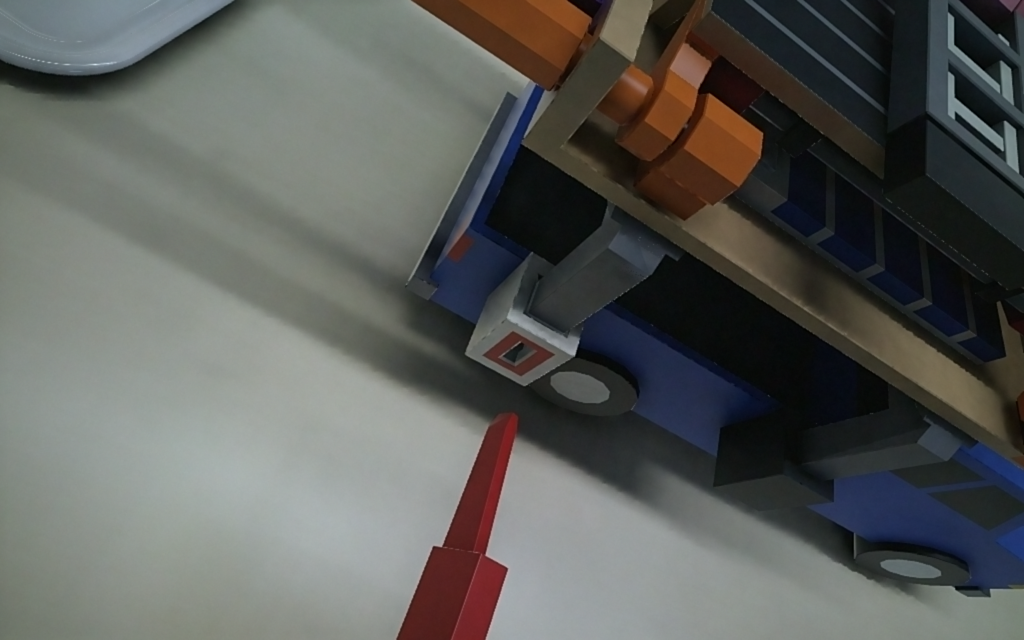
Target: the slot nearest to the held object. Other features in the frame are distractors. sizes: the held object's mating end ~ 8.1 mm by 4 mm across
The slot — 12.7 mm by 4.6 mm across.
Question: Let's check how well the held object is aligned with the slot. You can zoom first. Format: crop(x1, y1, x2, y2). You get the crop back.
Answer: crop(400, 340, 620, 560)
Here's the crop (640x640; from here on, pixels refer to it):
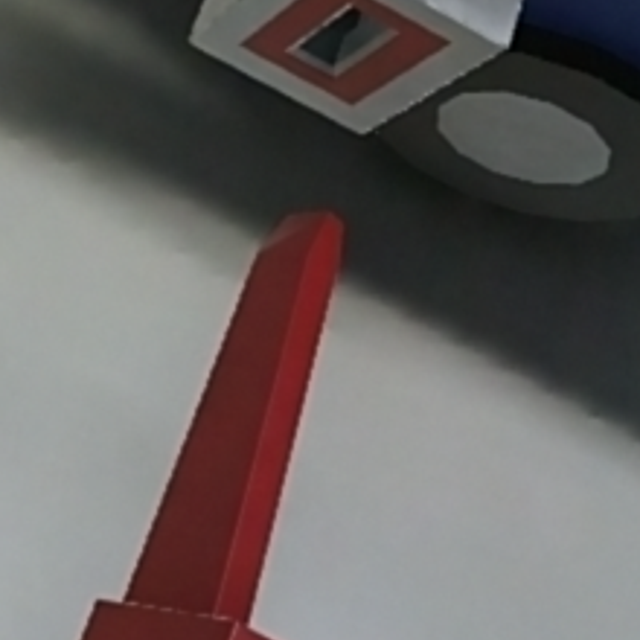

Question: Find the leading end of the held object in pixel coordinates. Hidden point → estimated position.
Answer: x=314, y=217

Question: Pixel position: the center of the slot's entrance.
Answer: x=341, y=43

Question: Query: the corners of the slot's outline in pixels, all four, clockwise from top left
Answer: x=291, y=52, x=351, y=8, x=395, y=33, x=332, y=75

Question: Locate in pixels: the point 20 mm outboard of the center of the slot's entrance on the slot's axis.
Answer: x=275, y=220

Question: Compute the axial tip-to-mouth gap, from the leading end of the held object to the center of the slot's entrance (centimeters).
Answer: 1.96 cm

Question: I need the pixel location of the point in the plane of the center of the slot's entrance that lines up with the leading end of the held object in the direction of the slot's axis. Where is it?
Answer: x=377, y=42

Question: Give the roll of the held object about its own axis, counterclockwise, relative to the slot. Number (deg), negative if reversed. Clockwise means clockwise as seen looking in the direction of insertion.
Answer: -18

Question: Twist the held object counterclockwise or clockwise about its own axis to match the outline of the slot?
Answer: counterclockwise

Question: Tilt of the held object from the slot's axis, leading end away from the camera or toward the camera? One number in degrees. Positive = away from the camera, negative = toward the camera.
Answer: -1

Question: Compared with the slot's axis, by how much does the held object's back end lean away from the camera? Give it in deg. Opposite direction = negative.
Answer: 1

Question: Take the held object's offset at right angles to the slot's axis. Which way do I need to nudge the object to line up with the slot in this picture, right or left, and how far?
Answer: Left, 3.3 mm

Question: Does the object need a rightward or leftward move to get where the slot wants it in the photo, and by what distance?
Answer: Leftward, 3.3 mm

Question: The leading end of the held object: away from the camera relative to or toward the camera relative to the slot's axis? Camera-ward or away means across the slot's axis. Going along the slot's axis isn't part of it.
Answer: toward
